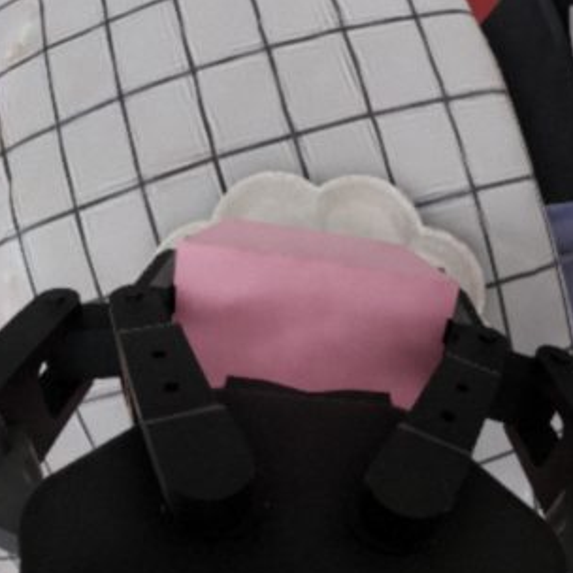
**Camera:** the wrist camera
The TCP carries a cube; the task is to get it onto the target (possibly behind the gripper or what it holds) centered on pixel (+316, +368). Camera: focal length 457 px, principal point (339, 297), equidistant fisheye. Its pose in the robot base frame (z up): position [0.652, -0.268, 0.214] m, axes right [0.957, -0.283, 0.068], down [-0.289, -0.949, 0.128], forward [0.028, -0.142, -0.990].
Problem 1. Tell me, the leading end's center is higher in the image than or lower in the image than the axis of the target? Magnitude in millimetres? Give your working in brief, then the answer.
Leading end at (302, 315), target at (316, 368)
Gap along the axis ≈ 16.7 mm
Pushed straight on, it lands at (302, 308)
Its miss has a component of 60.0 px toward the top of the picture
Scale that way ≈ 2.2 px/mm
Offset = 60.0 / 2.2 = 27.3 mm
=> higher, 27.3 mm
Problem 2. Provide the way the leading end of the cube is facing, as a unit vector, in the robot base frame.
[0.04, 0.12, -0.99]
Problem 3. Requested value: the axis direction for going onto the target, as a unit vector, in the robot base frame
[0.00, 0.00, -1.00]
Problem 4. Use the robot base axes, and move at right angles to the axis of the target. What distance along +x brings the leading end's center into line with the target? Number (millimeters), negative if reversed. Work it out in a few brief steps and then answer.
Move right ≈ 5.6 mm, along [0.96, -0.28, 0.00]
Move toward the bottom of the picture ≈ 27.3 mm, along [-0.28, -0.96, 0.00]
x: 5.6 × 0.96 + 27.3 × -0.28 = -2.3 mm
=> -2.3
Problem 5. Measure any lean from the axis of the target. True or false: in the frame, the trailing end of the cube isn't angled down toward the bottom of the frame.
False
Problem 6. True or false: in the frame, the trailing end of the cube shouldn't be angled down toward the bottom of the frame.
True
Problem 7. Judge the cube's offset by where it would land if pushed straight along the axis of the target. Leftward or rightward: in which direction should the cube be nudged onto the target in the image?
Rightward
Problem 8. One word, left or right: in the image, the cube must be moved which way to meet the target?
right
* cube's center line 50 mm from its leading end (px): (299, 363)
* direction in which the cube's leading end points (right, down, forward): [-0.06, -0.25, 0.97]
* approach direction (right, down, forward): [-0.07, -0.13, 0.99]
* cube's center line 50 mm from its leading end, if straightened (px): (300, 343)
